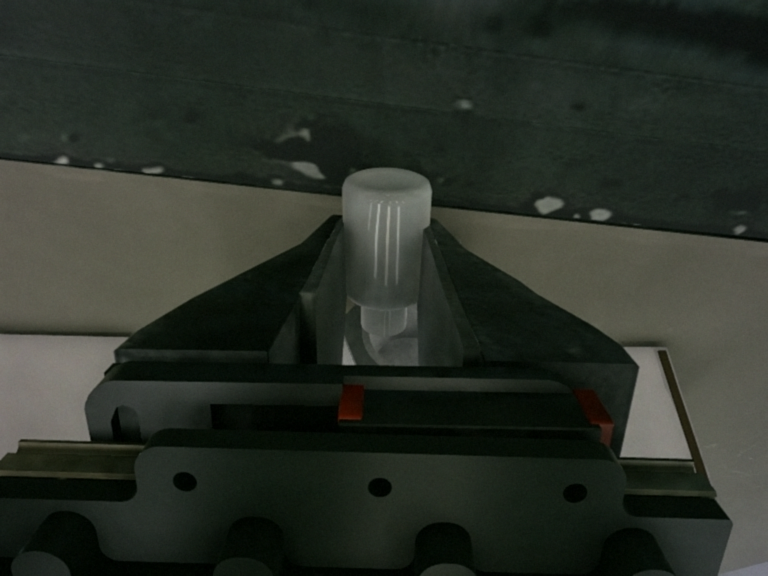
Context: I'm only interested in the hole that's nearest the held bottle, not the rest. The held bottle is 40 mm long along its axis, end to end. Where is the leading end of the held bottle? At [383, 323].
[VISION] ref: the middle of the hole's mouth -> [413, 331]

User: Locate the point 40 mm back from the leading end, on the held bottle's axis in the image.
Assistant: [387, 179]

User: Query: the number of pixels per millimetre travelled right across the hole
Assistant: 3.6

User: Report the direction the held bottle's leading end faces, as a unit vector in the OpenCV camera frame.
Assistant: [-0.02, 0.87, 0.50]

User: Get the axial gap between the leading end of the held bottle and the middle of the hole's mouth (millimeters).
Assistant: 7 mm

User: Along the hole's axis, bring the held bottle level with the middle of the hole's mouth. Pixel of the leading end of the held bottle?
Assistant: [383, 336]

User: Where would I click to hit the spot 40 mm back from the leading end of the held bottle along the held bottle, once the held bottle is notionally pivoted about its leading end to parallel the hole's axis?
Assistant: [384, 225]

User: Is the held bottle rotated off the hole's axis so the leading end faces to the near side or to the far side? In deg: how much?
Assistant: near side, 26 deg

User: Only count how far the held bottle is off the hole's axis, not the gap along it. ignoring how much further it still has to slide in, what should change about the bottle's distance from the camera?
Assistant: make it farther

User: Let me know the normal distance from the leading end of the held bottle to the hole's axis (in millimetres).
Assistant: 8 mm
